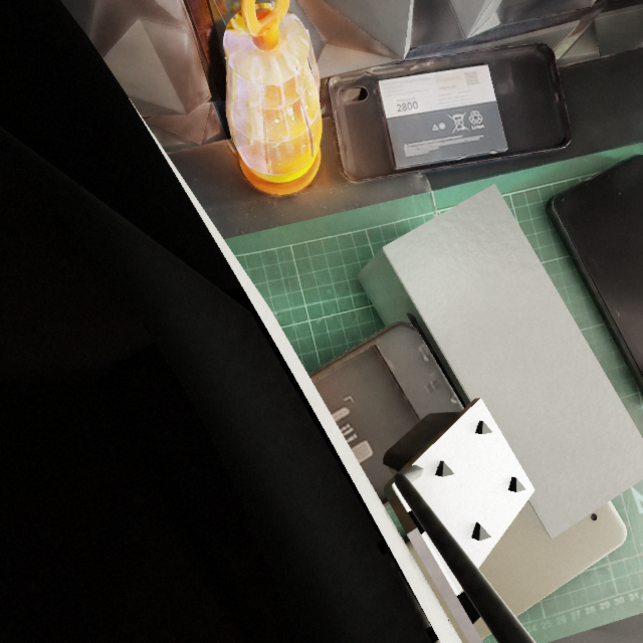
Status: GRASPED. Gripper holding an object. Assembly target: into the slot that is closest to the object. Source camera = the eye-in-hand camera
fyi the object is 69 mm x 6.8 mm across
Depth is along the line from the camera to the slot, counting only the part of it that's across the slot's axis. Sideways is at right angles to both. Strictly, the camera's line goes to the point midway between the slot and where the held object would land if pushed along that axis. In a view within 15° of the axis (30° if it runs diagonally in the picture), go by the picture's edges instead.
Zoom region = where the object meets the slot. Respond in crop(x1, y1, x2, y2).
crop(310, 280, 560, 530)
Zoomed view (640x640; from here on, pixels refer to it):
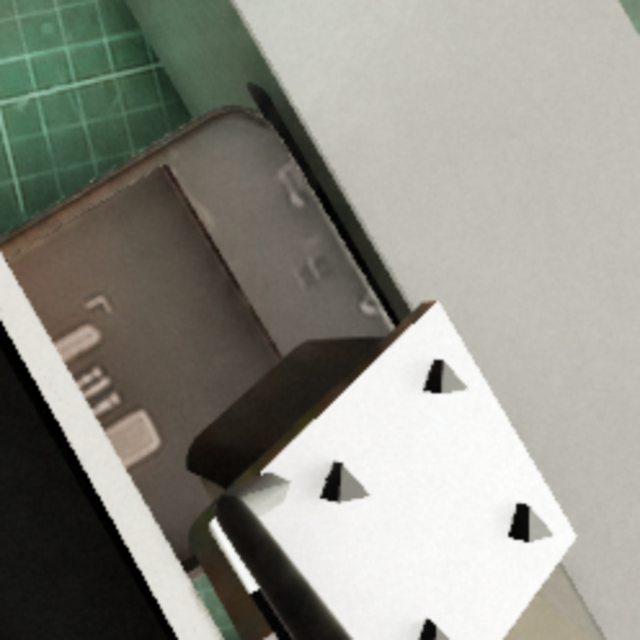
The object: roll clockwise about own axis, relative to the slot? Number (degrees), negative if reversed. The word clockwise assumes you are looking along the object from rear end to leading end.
-1
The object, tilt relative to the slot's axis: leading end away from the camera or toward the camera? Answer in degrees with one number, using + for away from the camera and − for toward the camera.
0
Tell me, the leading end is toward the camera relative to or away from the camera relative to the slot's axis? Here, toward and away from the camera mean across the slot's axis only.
Toward
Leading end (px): (350, 249)
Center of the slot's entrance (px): (348, 248)
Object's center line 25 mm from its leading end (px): (233, 322)
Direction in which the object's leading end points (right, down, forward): [0.86, -0.51, 0.08]
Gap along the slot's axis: 1 mm
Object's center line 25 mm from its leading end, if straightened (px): (232, 321)
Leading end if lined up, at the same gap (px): (342, 252)
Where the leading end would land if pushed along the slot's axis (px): (356, 246)
